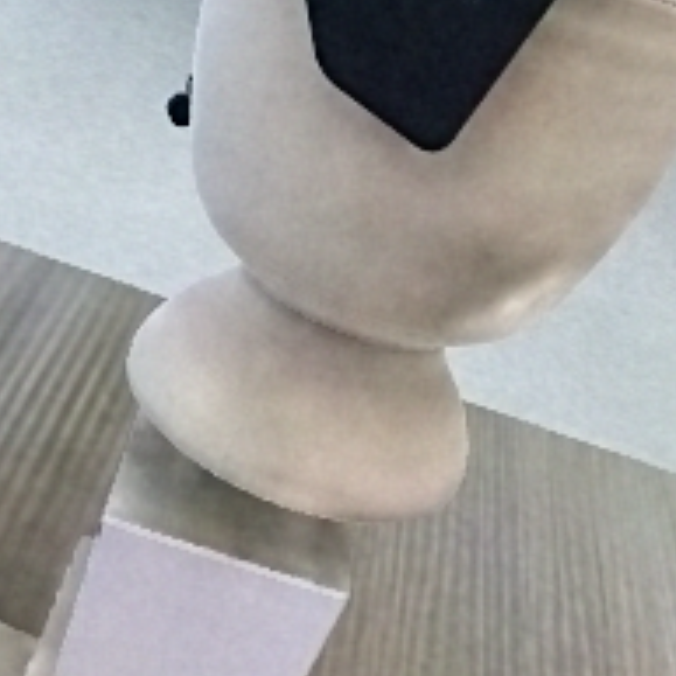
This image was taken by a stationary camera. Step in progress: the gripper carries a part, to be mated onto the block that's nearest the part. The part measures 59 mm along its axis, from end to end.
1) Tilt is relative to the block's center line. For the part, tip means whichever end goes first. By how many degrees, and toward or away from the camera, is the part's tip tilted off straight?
5 degrees, toward the camera.
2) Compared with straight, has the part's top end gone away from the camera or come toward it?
Away
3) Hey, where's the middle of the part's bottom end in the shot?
[296, 413]
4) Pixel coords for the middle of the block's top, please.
[245, 476]
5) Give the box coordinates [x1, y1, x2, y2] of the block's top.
[103, 373, 363, 594]
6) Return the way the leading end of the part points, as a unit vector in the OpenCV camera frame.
[-0.34, 0.79, 0.52]
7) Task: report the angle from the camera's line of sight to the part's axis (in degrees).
62 deg
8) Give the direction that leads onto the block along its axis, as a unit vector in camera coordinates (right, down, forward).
[-0.33, 0.74, 0.59]
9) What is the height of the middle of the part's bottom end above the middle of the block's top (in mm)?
12 mm
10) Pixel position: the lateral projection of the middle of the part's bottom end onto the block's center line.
[276, 403]
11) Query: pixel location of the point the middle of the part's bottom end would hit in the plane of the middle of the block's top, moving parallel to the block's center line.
[265, 485]
